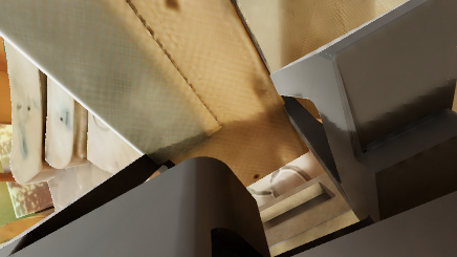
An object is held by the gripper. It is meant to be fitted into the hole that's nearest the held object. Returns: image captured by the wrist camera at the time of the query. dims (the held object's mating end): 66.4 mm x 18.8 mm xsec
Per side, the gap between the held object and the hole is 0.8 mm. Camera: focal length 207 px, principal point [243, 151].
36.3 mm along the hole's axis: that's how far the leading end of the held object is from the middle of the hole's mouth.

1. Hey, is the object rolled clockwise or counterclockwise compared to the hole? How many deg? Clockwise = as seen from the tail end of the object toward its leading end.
counterclockwise, 1°
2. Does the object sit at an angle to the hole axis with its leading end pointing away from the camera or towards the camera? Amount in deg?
away, 15°
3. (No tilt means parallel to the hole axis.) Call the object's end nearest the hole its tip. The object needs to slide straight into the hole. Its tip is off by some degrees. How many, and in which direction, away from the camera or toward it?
15 degrees, away from the camera.
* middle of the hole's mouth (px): [284, 209]
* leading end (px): [257, 170]
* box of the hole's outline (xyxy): [242, 183, 335, 238]
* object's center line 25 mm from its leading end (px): [236, 144]
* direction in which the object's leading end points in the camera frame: [0.51, 0.65, 0.56]
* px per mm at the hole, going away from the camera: 1.0
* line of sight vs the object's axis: 49°
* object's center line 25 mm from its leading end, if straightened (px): [235, 139]
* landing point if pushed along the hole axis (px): [283, 210]
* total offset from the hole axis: 0.3 mm
